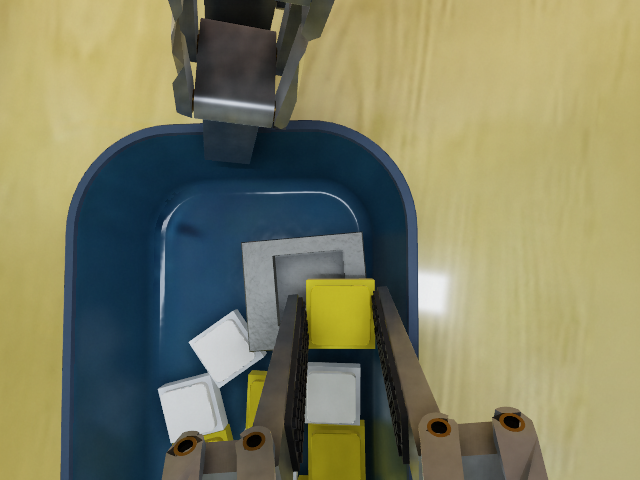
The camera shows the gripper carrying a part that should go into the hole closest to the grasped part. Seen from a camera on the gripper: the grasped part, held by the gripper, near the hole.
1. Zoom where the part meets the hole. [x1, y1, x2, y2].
[240, 200, 450, 410]
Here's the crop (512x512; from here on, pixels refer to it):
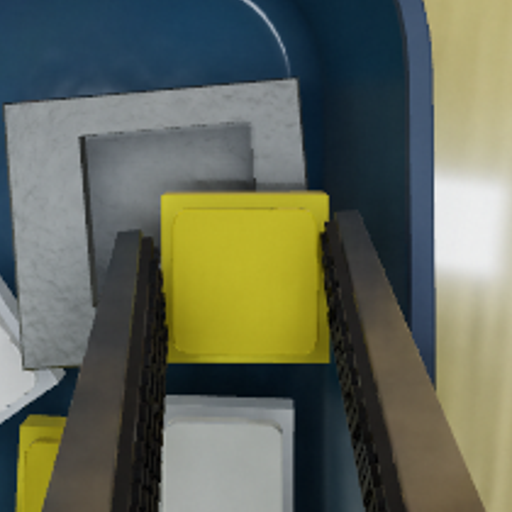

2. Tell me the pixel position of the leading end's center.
(244,271)

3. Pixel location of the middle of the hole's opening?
(171,214)

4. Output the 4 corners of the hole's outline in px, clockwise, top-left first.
(78,135), (249,120), (265,294), (92,308)

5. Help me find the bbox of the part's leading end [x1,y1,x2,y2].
[164, 191, 325, 352]

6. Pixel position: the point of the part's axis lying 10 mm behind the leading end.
(244,278)

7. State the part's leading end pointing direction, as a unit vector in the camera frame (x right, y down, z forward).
[0.05, 0.04, 1.00]

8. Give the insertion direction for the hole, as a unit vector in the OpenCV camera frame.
[0.06, 0.05, 1.00]

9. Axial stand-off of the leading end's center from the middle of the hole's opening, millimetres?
Unclear from nearly end-on: probably 5 to 27 mm. A side view would settle it.

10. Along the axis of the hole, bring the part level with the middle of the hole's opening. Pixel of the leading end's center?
(245,263)

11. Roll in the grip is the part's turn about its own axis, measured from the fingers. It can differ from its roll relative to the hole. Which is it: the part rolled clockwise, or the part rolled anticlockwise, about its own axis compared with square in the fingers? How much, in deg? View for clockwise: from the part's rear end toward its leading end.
5 degrees clockwise

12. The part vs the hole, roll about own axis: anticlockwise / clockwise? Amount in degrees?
5 degrees clockwise

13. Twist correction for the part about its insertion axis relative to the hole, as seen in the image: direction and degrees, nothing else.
counterclockwise 5°

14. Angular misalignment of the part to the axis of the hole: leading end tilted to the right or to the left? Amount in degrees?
0 degrees

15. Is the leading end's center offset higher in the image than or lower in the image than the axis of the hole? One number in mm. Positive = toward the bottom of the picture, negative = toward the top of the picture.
10.2

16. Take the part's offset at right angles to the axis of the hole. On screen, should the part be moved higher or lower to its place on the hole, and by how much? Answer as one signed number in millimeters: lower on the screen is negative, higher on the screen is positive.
+10.2 mm

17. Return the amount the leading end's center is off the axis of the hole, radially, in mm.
18.6
